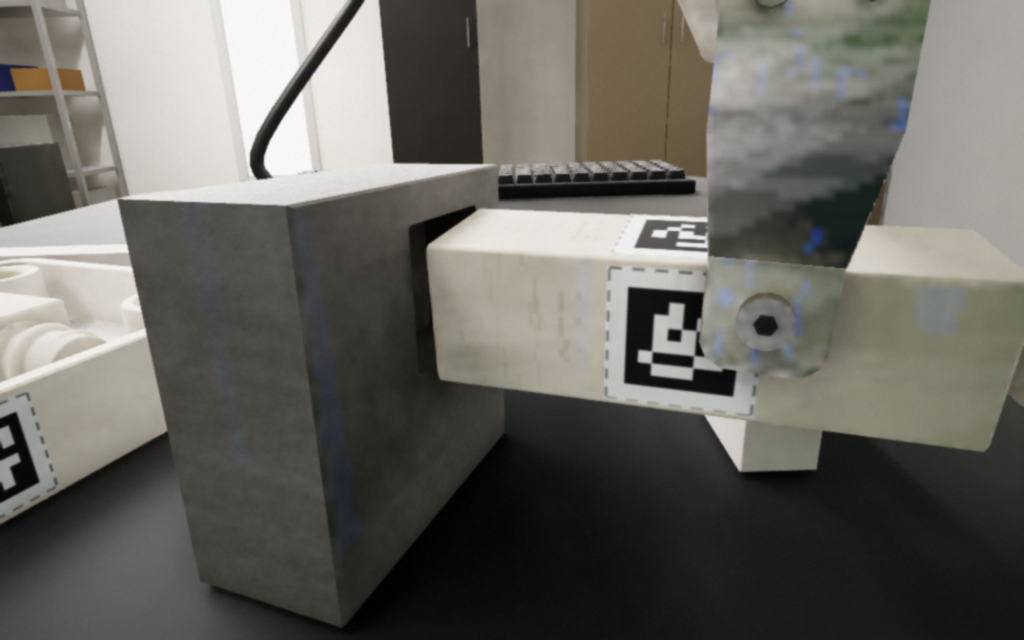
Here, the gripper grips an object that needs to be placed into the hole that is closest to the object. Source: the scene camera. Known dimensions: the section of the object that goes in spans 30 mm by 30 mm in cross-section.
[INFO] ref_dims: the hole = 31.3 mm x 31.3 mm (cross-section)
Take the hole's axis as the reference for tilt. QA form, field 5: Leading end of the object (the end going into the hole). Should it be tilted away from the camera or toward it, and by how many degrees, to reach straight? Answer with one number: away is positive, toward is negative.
4°

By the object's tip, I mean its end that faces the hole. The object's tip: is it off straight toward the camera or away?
Toward, by 4°.

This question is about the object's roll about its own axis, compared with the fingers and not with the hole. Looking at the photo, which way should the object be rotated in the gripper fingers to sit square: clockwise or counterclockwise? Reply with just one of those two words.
clockwise

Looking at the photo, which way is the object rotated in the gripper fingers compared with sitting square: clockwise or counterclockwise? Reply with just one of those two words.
counterclockwise

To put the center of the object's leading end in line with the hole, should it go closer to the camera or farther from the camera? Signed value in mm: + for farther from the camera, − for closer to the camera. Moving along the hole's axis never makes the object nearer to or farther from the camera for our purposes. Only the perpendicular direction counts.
0

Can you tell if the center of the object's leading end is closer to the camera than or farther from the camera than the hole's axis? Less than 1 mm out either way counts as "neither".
neither

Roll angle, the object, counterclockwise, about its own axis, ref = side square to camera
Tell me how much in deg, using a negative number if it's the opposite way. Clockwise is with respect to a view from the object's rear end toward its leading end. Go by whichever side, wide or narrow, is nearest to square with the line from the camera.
+23

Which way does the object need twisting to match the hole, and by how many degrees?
Clockwise, 6°

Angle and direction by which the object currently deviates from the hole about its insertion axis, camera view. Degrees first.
6° counterclockwise

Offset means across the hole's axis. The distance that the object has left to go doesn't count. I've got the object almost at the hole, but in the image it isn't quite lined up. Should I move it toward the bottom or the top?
top

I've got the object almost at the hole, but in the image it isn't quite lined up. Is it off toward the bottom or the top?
bottom
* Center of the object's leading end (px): (458, 290)
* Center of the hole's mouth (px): (449, 284)
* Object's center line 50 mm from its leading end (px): (690, 309)
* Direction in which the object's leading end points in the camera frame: [-0.95, -0.09, 0.29]
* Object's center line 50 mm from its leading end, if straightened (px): (689, 310)
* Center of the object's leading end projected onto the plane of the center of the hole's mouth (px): (448, 289)
